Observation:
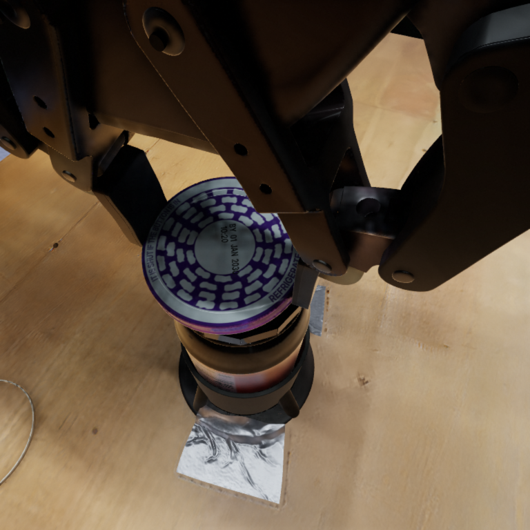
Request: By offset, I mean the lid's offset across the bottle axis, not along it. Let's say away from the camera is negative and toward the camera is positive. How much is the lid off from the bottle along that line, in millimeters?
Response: -2.6 mm
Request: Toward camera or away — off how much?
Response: 2.6 mm away from the camera.
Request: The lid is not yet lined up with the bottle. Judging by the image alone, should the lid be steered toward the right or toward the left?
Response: Toward the right
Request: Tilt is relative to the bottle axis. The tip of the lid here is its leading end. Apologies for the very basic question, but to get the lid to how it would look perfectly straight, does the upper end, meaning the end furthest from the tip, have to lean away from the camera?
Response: Yes
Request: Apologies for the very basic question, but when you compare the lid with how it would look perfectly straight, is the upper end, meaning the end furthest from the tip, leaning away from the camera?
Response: No
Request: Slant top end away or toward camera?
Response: away
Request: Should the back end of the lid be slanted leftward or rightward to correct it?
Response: It should be slanted rightward.
